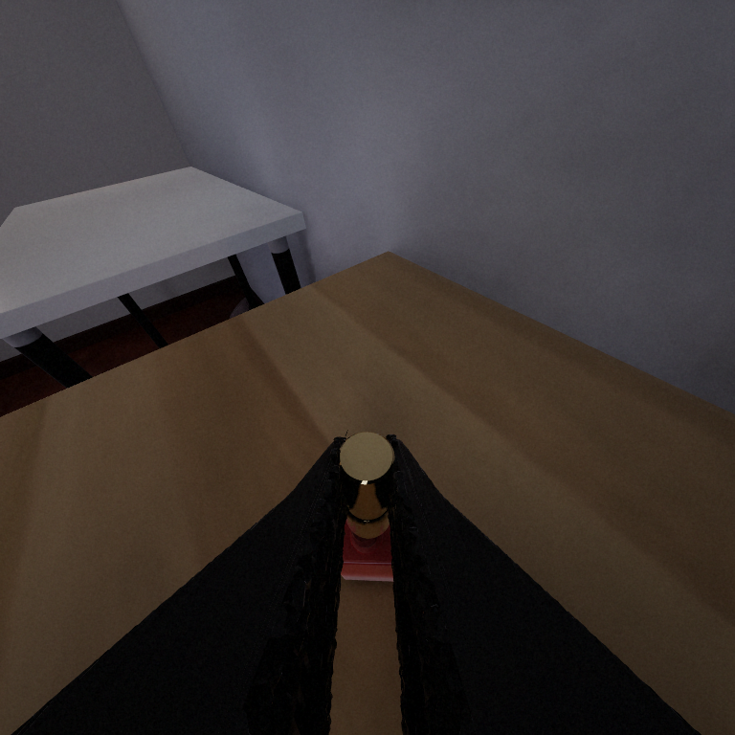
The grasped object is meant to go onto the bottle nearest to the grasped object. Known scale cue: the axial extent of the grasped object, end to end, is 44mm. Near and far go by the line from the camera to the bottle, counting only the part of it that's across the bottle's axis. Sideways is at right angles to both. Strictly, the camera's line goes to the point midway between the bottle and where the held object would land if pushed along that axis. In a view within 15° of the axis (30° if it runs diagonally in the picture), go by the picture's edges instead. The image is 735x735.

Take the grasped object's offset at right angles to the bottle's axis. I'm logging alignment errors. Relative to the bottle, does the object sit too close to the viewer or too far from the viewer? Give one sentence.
It sits too close to the viewer.

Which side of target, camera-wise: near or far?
Near.

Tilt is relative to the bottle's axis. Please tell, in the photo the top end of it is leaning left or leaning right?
right

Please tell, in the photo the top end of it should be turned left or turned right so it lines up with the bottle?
left

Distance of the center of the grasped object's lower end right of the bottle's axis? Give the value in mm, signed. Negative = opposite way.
3.7

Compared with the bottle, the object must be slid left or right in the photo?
Left

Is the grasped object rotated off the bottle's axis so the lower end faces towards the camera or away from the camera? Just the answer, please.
Away
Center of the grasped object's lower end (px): (368, 512)
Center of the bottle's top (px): (363, 528)
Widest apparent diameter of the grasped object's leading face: 49 px
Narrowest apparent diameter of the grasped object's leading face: 46 px
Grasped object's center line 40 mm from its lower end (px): (366, 461)
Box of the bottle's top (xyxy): [351, 514, 375, 541]
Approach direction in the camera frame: [0.11, 0.70, 0.71]
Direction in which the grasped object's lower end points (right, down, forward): [0.02, 0.70, 0.71]
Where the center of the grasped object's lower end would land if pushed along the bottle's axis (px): (373, 528)
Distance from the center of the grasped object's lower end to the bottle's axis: 4.0 mm
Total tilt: 5.2°
